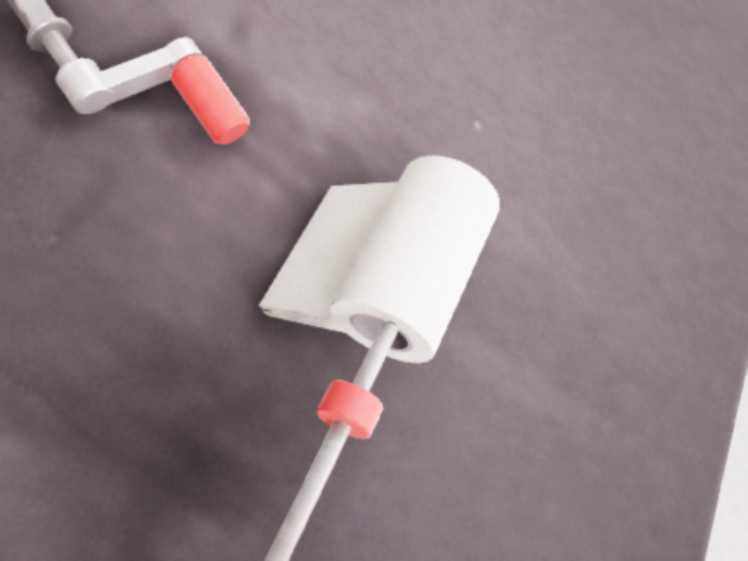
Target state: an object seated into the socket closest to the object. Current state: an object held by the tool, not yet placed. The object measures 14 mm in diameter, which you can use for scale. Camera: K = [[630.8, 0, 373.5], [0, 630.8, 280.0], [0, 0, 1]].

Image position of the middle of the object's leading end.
(391, 323)

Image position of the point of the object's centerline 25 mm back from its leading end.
(349, 409)

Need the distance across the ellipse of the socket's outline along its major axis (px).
59

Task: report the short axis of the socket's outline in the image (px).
21

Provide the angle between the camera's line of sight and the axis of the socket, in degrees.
69

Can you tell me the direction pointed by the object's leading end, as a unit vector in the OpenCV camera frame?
[0.41, -0.79, 0.46]

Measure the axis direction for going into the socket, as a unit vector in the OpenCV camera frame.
[0.42, -0.80, 0.42]

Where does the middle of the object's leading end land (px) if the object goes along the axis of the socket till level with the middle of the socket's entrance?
(392, 322)

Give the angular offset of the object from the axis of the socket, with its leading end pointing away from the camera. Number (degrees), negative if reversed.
3

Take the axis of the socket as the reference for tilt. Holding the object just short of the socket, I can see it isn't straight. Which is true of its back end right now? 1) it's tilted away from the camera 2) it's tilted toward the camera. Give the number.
2

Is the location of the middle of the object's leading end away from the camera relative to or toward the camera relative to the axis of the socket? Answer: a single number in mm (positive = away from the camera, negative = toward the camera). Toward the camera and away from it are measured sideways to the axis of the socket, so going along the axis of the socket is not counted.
-10.5
